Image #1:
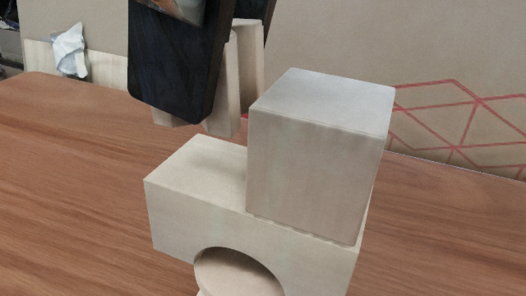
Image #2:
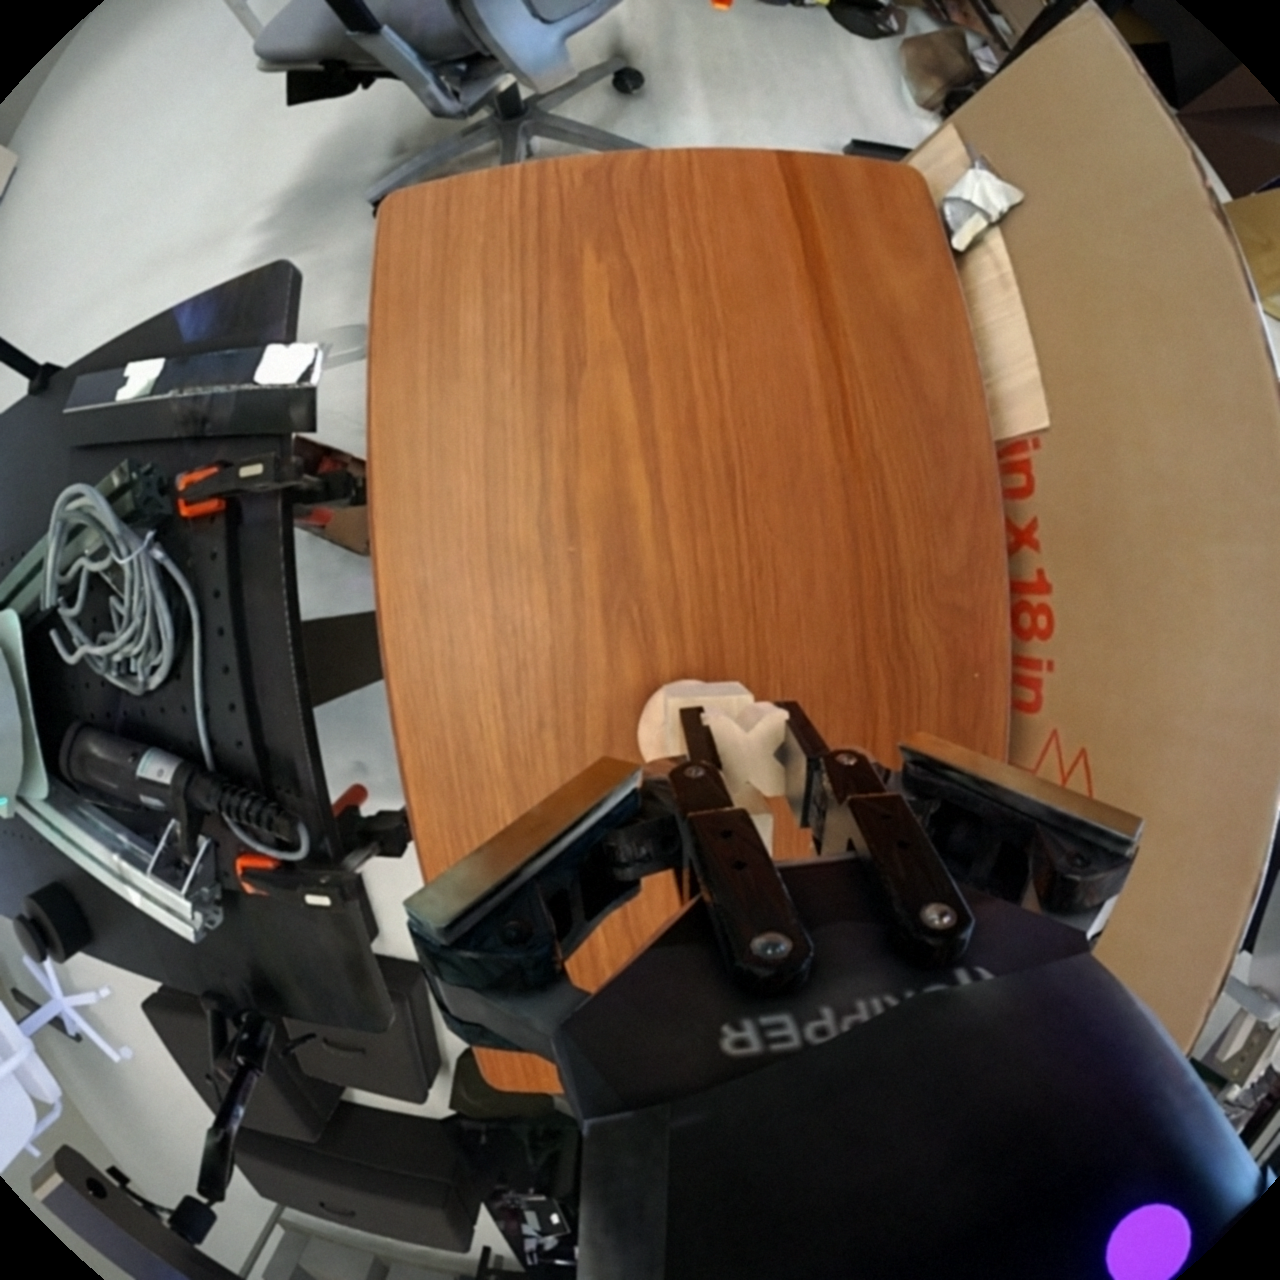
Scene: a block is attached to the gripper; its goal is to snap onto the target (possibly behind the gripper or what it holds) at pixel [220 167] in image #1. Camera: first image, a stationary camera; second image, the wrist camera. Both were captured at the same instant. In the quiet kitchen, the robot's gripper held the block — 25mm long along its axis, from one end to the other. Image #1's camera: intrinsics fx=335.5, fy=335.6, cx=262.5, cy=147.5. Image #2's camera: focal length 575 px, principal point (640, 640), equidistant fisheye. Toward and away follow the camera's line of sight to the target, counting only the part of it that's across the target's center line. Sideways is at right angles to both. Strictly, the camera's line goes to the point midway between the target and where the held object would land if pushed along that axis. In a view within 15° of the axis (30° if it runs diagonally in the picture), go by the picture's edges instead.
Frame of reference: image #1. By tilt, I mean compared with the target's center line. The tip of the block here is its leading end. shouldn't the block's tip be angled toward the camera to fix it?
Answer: no
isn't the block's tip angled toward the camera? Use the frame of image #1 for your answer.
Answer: yes
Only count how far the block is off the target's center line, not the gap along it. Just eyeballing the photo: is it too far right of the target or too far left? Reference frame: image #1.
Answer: It's too far left.
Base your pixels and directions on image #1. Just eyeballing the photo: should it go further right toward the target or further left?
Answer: It should go further right.
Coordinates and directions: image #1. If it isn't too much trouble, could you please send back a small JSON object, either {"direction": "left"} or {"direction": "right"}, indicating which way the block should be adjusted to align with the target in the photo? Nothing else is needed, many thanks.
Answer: {"direction": "right"}
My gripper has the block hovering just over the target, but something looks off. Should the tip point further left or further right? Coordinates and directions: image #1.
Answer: Further left.
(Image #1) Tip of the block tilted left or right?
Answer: Right
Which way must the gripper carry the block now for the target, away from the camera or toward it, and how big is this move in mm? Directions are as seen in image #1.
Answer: Toward the camera, 7 mm.
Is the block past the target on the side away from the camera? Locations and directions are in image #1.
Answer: Yes
